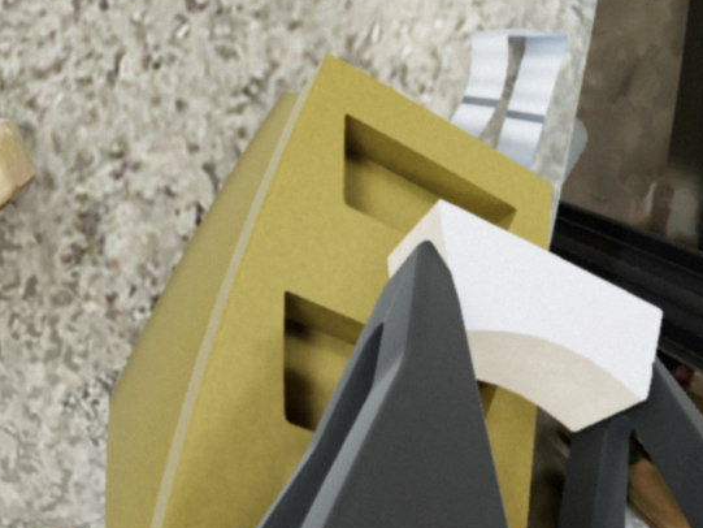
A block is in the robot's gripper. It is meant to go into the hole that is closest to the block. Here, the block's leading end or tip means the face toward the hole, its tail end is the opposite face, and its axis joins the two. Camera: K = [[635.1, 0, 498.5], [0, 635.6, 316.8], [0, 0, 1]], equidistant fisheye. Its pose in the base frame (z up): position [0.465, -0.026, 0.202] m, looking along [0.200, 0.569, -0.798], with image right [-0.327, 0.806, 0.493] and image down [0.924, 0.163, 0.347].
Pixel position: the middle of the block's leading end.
(499, 353)
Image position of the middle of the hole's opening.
(389, 394)
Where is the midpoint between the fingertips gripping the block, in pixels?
(522, 311)
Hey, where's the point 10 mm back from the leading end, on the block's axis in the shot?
(532, 331)
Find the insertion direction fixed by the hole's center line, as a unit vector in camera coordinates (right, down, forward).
[-0.61, 0.34, 0.71]
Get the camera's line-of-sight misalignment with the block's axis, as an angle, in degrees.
43
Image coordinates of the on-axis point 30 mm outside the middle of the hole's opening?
(477, 348)
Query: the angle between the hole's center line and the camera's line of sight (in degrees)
32
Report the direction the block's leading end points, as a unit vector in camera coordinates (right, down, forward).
[-0.56, 0.42, 0.71]
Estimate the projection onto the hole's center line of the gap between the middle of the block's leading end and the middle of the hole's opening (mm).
24.6
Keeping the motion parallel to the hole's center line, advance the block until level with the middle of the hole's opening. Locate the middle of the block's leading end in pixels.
(427, 389)
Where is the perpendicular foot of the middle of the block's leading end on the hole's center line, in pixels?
(458, 357)
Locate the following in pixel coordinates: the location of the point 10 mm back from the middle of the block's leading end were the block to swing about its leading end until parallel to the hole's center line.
(535, 335)
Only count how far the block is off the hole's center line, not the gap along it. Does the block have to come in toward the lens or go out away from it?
in
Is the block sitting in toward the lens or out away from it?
out
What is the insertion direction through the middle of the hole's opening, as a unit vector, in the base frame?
[0.66, -0.03, -0.75]
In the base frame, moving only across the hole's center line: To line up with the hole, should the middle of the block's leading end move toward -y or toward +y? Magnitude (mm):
8.9 mm -y
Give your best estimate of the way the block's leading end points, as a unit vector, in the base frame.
[0.71, 0.02, -0.70]
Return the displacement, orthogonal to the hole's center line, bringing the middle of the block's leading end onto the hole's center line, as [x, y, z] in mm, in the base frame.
[1.4, -8.9, 1.6]
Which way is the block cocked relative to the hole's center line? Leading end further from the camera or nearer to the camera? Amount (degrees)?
0°
